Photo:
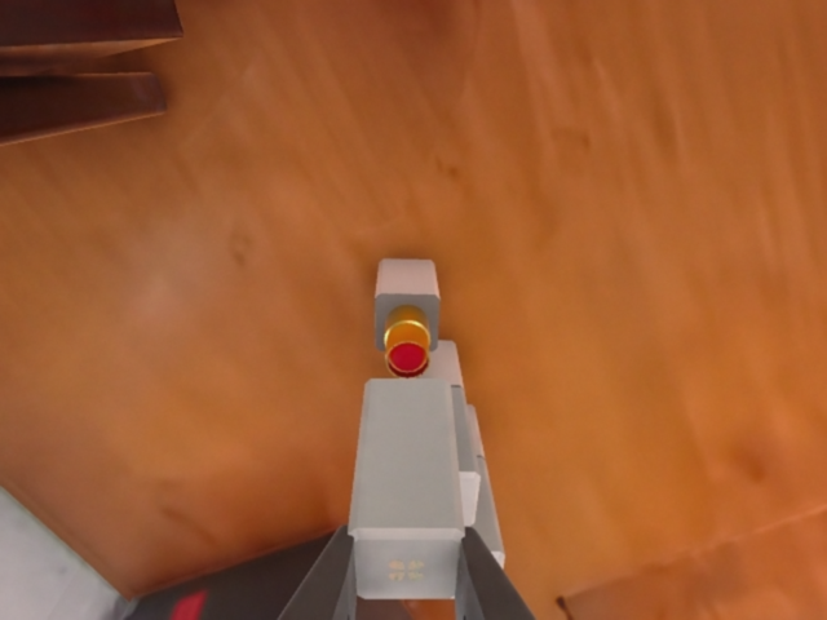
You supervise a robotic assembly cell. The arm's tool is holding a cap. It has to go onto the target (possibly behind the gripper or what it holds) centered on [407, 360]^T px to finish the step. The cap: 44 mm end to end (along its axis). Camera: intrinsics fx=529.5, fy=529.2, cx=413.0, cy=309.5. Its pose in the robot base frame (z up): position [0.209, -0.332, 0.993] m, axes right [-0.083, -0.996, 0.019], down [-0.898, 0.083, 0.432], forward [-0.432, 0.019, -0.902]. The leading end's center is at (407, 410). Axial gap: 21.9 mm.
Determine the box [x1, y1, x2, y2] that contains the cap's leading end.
[364, 378, 451, 440]
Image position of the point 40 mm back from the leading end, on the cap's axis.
(406, 551)
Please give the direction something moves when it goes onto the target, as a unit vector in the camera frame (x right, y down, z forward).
[-0.02, -0.43, 0.90]
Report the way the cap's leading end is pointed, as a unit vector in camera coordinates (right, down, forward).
[0.00, -0.52, 0.85]
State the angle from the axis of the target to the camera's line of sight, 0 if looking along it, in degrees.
31°
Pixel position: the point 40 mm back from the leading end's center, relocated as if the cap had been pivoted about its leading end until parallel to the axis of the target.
(409, 537)
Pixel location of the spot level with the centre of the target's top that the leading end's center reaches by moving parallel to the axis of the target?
(407, 366)
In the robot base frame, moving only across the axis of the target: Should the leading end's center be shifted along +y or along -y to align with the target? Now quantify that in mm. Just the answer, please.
-y, 0.4 mm
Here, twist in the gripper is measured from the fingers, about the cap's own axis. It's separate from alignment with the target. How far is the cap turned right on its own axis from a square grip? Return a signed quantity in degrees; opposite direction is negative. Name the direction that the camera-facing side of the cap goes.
-1
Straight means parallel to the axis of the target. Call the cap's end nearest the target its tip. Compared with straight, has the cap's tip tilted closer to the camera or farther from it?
Closer to the camera.
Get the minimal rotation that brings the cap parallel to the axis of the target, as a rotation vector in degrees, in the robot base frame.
[1, 6, 0]
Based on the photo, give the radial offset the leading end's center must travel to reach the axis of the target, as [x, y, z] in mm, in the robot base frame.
[1.9, -0.4, 0.0]
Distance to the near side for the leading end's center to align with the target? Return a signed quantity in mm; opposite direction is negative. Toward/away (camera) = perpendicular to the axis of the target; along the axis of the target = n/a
+1.9
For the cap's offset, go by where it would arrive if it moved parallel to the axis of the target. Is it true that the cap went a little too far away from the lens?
Yes
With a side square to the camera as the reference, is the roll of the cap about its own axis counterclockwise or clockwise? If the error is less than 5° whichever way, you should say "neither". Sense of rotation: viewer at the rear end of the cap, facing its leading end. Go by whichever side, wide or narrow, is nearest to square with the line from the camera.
neither
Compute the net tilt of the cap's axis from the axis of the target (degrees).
6°
